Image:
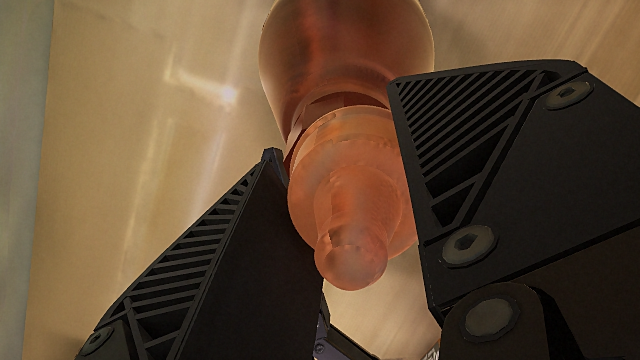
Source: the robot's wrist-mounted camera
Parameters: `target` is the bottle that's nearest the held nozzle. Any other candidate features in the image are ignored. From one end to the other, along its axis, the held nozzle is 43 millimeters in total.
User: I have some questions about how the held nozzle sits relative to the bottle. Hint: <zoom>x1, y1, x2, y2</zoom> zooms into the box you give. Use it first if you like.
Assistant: <zoom>190, 50, 500, 360</zoom>
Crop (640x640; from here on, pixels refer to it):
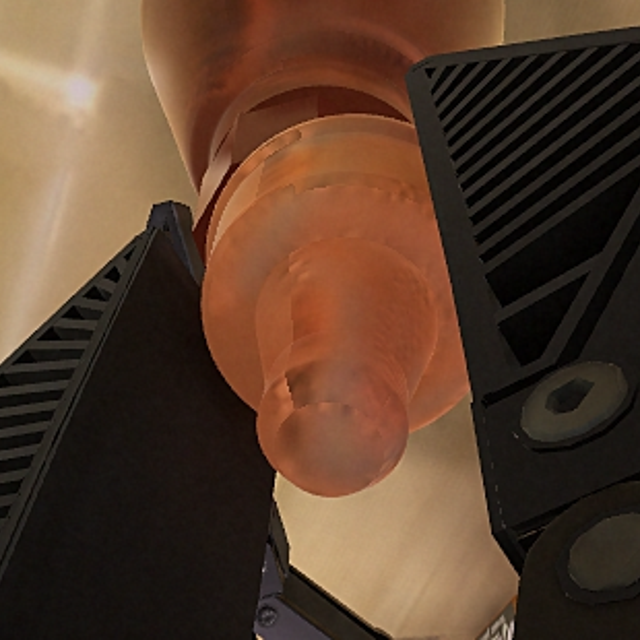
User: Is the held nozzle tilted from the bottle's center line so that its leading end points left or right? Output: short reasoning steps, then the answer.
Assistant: Leading end at (355, 256)
30 mm back along its center line: (342, 381)
If it were straight, that would be at (364, 425)
The difference has a component of 22.3 px left
At about 11.66 px/mm, that's 22.3 / 11.66 = 1.9 mm
Its tail end leans asin(1.9 / 30) = 4° that way, so its leading end points right
Answer: Right
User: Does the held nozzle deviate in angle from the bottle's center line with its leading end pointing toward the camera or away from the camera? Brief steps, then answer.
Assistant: Leading end at (355, 256)
30 mm back along its center line: (342, 381)
If it were straight, that would be at (364, 425)
The difference has a component of 41.6 px toward the camera
At about 9.39 px/mm, that's 41.6 / 9.39 = 4.4 mm
Its tail end leans asin(4.4 / 30) = 8° that way, so its leading end points away from the camera
Answer: Away
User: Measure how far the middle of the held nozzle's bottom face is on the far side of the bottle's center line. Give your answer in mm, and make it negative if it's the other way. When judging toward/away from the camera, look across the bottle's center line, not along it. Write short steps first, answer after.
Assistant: Leading end at (355, 256), bottle at (303, 244)
Gap along the axis ≈ 2.8 mm
Pushed straight on, it lands at (354, 243)
Its miss has a component of 0.1 px toward the camera
Scale that way ≈ 7.83 px/mm
Offset = 0.1 / 7.83 = 0.0 mm
Answer: 0.0
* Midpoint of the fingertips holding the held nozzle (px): (340, 252)
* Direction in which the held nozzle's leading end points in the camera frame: [0.11, -0.37, 0.92]
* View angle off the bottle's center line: 29°
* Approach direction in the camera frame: [0.04, -0.50, 0.87]
